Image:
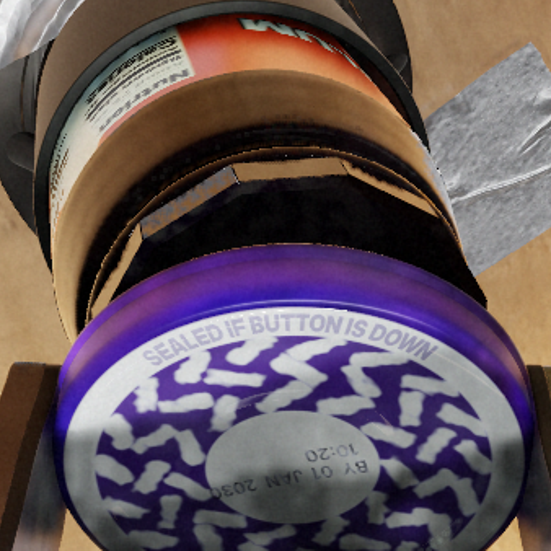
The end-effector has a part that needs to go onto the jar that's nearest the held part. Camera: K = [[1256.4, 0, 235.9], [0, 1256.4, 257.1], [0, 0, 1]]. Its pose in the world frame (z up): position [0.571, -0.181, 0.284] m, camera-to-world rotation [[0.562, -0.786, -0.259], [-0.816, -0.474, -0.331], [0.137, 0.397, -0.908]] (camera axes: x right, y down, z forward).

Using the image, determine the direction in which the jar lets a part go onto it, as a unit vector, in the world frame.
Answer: [0.00, 0.00, -1.00]
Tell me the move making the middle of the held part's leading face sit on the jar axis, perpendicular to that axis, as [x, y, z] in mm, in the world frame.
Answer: [4.1, -0.2, 0.0]
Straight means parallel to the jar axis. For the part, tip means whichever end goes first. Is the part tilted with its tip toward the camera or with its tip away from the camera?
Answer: It's tilted 13° with its tip toward the camera.
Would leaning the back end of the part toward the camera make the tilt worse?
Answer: No
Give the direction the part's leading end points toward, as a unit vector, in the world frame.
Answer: [0.32, 0.03, -0.95]
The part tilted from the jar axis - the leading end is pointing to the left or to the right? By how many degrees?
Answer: 14° right
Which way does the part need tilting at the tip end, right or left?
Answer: Left
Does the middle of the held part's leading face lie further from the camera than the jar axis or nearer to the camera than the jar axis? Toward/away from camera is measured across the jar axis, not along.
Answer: Further
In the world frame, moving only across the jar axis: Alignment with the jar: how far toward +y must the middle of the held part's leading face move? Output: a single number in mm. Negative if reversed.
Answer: -0.2
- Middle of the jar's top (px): (294, 362)
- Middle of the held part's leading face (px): (291, 425)
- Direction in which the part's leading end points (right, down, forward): [0.02, -0.64, 0.77]
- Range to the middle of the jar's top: 18.9 cm
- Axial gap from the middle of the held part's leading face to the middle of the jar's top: 12.2 mm
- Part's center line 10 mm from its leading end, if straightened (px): (305, 463)
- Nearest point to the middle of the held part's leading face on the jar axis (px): (309, 403)
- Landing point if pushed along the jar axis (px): (277, 383)
